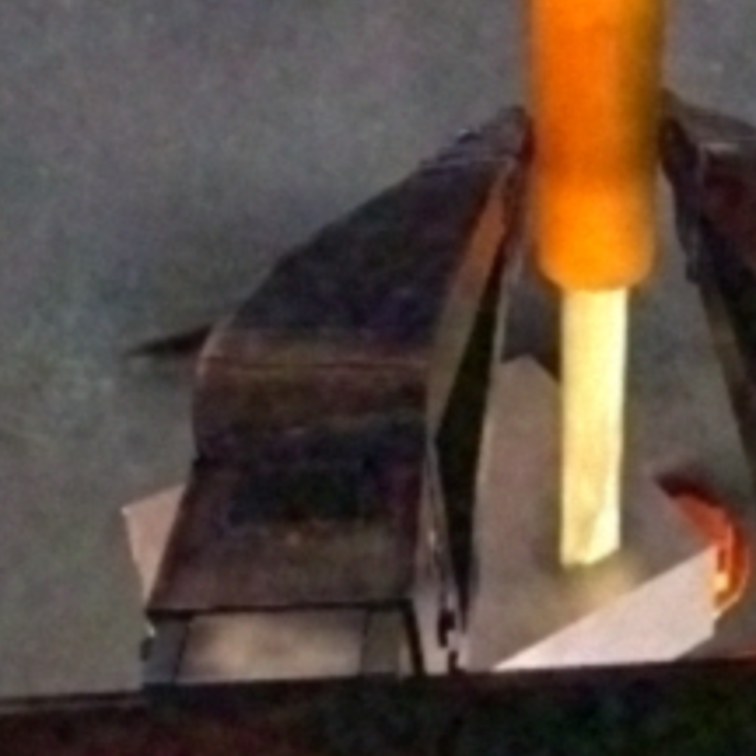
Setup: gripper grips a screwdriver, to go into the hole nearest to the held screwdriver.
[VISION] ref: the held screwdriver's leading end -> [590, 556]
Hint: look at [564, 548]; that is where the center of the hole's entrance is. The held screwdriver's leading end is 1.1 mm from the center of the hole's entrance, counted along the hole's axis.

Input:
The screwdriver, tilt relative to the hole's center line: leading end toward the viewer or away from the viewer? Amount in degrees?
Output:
away, 7°
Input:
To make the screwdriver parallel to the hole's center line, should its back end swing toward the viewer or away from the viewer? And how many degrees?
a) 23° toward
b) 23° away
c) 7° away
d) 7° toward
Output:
c
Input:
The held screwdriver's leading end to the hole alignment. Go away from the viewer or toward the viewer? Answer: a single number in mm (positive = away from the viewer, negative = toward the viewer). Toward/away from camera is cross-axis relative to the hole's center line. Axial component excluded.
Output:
3.1
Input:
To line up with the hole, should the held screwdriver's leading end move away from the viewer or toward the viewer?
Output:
away
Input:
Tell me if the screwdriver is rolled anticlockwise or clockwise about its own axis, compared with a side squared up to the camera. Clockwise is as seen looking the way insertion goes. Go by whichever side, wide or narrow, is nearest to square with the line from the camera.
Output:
anticlockwise
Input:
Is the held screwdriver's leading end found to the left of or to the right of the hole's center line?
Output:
right
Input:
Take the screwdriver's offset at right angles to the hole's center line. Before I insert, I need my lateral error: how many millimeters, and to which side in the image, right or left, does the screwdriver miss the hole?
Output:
5.3 mm, right
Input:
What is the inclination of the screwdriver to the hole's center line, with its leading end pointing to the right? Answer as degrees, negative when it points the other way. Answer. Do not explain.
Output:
-1
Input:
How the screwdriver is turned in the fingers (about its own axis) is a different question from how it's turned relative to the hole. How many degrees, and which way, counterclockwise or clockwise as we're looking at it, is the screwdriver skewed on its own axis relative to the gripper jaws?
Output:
28 degrees counterclockwise
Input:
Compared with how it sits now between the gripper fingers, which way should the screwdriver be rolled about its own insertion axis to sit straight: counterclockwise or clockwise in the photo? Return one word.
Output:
clockwise
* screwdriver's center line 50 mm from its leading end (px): [593, 374]
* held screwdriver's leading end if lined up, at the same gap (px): [564, 544]
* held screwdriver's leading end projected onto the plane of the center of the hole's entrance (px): [590, 560]
